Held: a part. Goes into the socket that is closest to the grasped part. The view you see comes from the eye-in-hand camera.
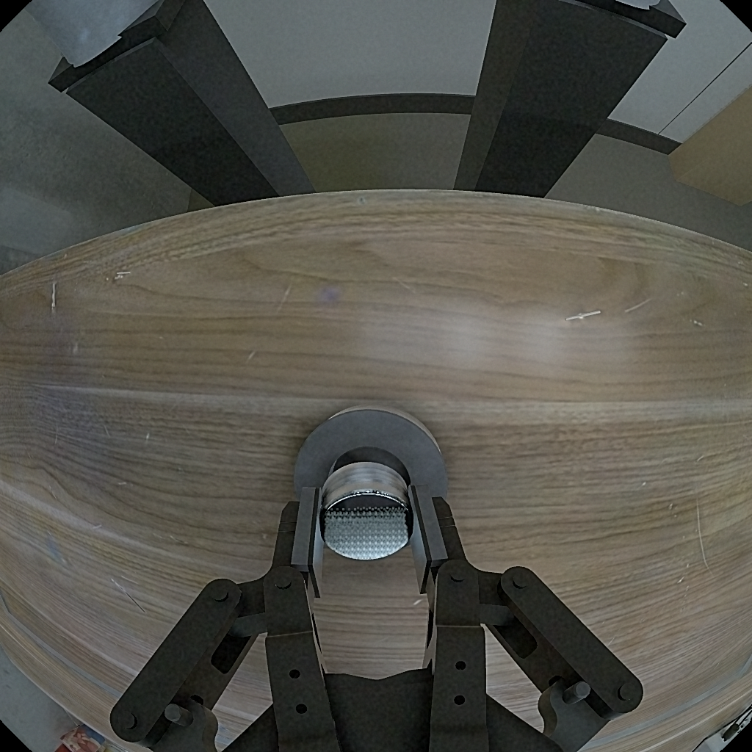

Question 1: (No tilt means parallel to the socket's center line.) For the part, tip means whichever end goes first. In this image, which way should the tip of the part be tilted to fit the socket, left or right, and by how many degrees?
Right, 12.7 degrees

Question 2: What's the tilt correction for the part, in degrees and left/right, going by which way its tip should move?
12.7° right

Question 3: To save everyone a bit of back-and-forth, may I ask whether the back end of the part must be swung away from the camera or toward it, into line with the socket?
Toward

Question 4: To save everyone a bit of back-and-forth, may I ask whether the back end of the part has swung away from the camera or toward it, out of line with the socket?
Away

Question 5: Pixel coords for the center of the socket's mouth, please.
(368, 487)

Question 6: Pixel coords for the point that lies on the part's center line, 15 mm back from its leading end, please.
(366, 522)

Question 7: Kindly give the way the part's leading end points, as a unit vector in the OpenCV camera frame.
[-0.06, -0.31, 0.95]

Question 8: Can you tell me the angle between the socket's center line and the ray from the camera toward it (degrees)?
21.0 degrees

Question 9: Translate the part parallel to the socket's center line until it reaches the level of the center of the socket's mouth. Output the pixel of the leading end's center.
(368, 487)

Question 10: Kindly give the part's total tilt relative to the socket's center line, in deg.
18.1 degrees
